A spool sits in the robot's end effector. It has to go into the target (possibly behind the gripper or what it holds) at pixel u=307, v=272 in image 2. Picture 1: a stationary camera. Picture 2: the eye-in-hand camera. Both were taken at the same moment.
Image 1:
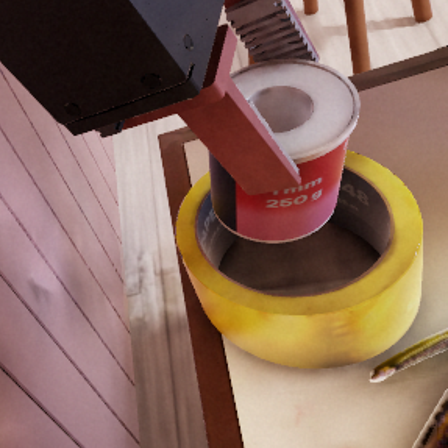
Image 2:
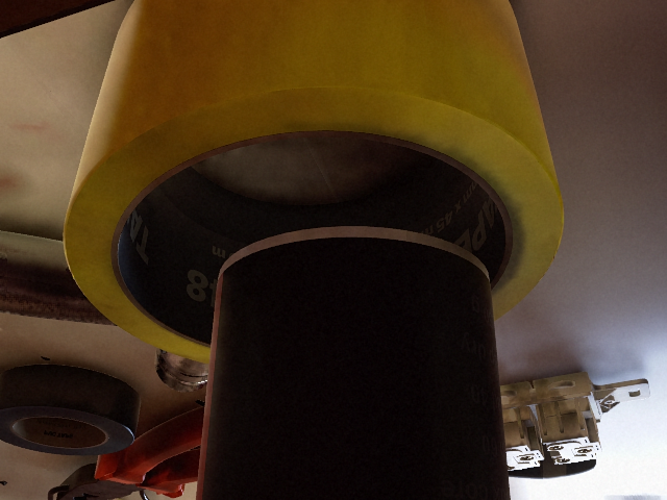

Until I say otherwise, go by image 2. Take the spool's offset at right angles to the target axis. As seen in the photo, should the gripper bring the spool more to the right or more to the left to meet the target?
It should bring it more to the left.
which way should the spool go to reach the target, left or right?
left
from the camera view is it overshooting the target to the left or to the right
to the right
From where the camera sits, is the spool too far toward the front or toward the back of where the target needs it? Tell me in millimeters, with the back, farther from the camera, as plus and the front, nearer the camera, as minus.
-6 mm
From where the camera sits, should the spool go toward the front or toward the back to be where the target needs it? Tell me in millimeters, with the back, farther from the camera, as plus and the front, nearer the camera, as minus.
+6 mm
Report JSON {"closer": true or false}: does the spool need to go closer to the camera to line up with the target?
{"closer": false}
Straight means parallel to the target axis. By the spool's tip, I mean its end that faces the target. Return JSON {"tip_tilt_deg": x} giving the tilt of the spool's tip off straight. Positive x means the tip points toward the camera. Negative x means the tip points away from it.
{"tip_tilt_deg": 9}
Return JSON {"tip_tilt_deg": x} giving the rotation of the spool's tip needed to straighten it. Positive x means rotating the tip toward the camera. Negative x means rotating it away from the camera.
{"tip_tilt_deg": -9}
